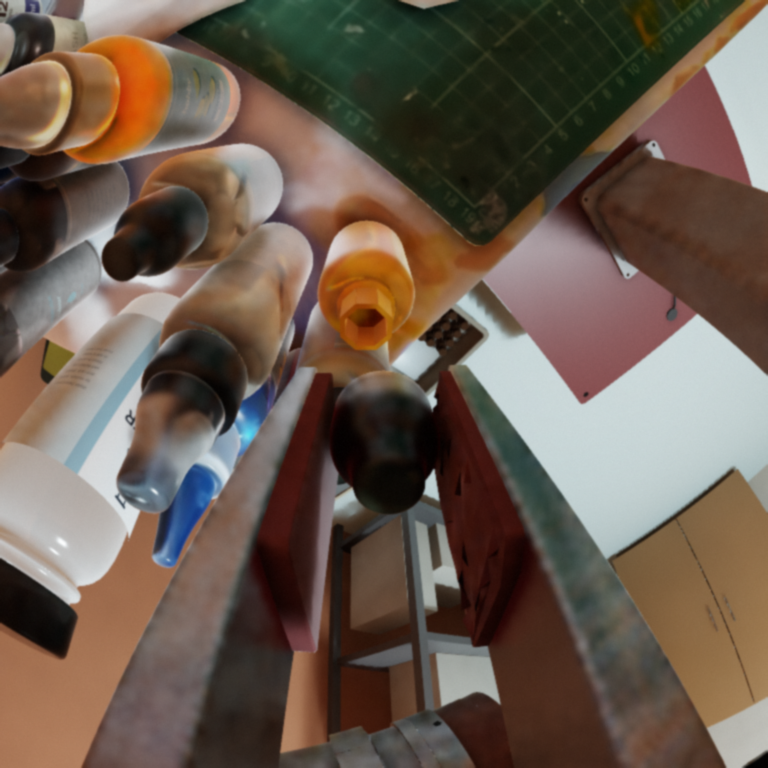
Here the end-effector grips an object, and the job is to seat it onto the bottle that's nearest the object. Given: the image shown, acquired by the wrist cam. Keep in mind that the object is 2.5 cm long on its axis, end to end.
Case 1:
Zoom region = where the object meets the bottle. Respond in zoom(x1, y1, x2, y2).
zoom(220, 230, 560, 570)
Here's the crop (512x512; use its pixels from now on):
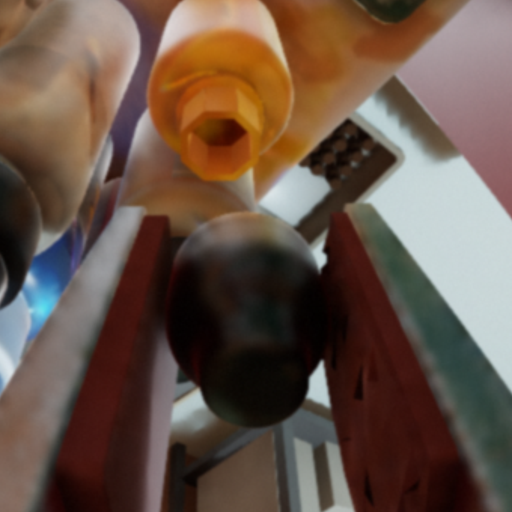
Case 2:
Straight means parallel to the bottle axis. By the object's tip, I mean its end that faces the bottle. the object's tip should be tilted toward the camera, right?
yes
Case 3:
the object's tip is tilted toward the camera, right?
no
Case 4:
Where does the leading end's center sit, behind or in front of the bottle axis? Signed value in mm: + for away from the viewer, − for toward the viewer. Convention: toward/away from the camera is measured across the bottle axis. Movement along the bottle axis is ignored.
+1.4
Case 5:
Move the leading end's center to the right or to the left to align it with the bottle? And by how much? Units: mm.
Left, 3.2 mm
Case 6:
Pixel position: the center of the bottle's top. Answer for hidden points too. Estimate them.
x=219, y=147
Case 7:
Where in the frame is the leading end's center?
x=244, y=281
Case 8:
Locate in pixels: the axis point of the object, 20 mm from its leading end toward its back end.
x=250, y=361
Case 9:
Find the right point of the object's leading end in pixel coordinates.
x=318, y=279
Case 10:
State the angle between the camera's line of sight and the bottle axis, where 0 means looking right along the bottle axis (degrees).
28.2 degrees
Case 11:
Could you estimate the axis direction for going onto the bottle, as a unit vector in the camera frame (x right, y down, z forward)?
[-0.04, -0.59, 0.80]
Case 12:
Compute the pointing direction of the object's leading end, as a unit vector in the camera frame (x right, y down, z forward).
[-0.03, -0.32, 0.95]
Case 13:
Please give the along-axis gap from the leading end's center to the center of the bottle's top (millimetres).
34.5 mm
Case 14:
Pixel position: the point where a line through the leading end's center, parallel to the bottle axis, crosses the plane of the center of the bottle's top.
x=238, y=153
